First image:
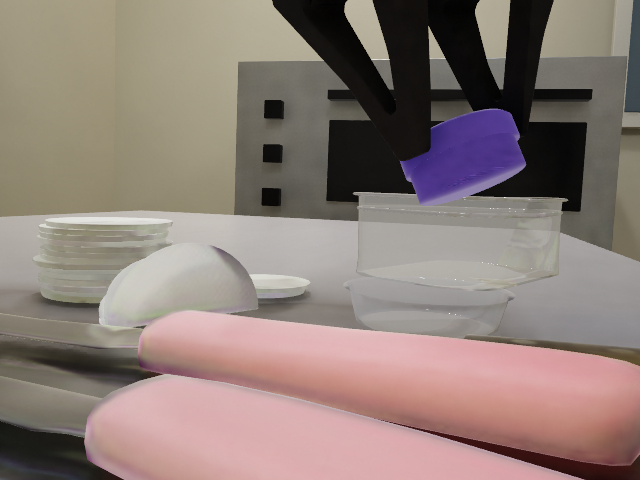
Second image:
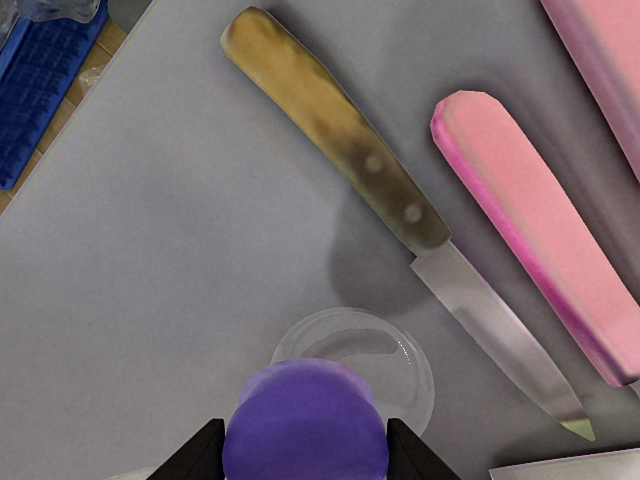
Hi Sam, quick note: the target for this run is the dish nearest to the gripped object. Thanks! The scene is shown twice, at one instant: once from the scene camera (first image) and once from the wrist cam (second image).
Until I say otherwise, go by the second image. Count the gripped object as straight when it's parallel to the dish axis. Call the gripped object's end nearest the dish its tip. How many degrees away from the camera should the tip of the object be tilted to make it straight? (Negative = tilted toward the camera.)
20°

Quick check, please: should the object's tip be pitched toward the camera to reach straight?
No

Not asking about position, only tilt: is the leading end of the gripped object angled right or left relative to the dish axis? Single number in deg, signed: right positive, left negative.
-16

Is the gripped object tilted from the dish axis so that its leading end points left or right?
Left

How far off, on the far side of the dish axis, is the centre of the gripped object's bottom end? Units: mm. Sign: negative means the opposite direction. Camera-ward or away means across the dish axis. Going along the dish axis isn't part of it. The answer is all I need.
-8.6
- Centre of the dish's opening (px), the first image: (427, 289)
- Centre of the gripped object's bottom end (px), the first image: (472, 184)
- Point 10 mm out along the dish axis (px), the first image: (428, 261)
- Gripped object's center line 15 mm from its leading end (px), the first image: (456, 145)
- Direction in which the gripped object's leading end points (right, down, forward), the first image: [0.31, 0.93, -0.18]
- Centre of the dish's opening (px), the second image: (348, 388)
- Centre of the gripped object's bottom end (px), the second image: (306, 406)
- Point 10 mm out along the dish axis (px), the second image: (345, 401)
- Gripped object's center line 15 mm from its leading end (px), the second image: (305, 457)
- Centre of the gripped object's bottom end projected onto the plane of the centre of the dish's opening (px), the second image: (328, 356)
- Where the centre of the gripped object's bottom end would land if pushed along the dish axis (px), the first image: (465, 293)

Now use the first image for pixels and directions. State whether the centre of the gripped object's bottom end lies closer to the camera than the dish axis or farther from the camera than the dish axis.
Closer

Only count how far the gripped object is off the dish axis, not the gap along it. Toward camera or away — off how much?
3.4 mm toward the camera.
